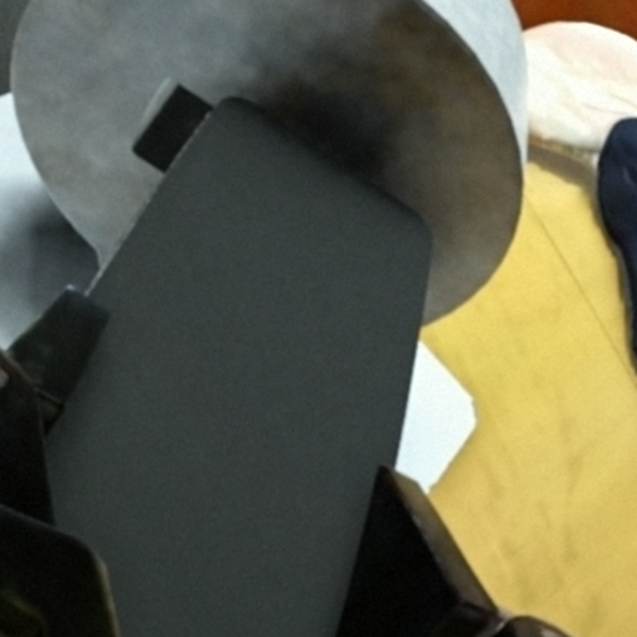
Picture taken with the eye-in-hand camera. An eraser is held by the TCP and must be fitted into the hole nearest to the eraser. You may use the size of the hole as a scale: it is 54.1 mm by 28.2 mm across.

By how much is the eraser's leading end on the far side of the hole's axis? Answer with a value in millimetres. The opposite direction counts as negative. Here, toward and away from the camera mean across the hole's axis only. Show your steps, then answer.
Leading end at (303, 194), hole at (242, 177)
Gap along the axis ≈ 9.2 mm
Pushed straight in, it lands at (314, 166)
Its miss has a component of 40.7 px toward the camera
Scale that way ≈ 3.13 px/mm
Offset = 40.7 / 3.13 = 13.0 mm
Final answer: -13.0

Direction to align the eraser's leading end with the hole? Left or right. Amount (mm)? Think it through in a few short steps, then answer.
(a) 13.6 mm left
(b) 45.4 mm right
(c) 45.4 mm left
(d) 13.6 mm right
Leading end at (303, 194), hole at (242, 177)
Gap along the axis ≈ 9.2 mm
Pushed straight in, it lands at (314, 166)
Its miss has a component of 60.6 px right
Scale that way ≈ 4.44 px/mm
Offset = 60.6 / 4.44 = 13.6 mm
Final answer: a

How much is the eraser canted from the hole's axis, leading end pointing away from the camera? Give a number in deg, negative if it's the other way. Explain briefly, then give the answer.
If it were straight, the eraser would be seen about 46° from end-on
It's seen about 39° from end-on
Its tail end leans 46 - 39 = 7° toward the camera, so its leading end points away from the camera
Final answer: 7

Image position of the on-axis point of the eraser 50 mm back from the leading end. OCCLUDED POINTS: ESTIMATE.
(230, 375)

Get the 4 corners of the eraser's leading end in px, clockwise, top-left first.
(240, 89), (428, 215), (357, 283), (184, 171)

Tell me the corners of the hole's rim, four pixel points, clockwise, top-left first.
(165, 75), (371, 206), (310, 264), (125, 149)

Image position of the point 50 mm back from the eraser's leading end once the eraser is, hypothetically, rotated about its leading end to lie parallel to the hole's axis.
(219, 391)

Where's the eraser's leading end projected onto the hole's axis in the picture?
(228, 204)
